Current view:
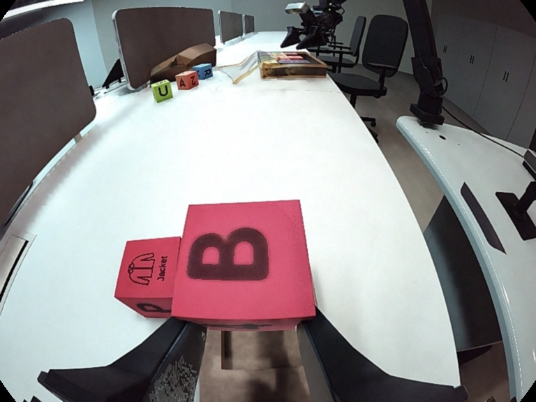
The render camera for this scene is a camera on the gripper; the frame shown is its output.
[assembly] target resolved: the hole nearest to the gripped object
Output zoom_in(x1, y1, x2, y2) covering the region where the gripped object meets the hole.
zoom_in(140, 152, 390, 402)
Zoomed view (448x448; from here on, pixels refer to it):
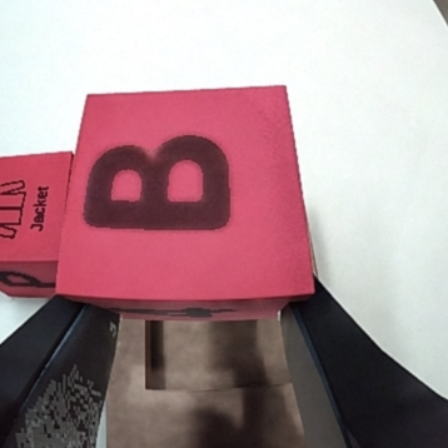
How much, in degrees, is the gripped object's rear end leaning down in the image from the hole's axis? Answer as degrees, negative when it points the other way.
+6.0
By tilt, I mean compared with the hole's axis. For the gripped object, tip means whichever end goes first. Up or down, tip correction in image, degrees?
Down 6.0°
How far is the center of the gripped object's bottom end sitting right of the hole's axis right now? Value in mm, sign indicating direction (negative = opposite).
-2.6
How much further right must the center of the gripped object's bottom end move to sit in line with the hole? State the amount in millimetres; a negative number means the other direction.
+2.6
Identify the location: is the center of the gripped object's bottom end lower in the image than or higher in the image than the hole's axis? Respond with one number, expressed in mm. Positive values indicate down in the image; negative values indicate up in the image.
-18.4
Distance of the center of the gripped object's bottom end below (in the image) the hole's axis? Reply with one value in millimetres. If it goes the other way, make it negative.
-18.4
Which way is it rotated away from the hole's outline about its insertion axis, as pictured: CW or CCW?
CW
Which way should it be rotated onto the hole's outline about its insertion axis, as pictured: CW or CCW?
CCW
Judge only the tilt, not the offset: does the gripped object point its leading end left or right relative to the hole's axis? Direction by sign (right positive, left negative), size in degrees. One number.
+0.1
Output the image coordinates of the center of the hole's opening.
[216, 320]
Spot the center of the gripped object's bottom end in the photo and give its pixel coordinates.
[201, 244]
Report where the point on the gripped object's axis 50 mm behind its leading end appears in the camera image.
[180, 181]
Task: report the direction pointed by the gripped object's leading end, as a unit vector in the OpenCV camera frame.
[0.03, 0.62, 0.79]
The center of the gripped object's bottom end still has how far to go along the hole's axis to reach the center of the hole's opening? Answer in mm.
Unclear when looking along the axis: probably 34 to 51 mm. A side view would help.
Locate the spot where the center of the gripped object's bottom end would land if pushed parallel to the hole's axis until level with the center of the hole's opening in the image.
[210, 277]
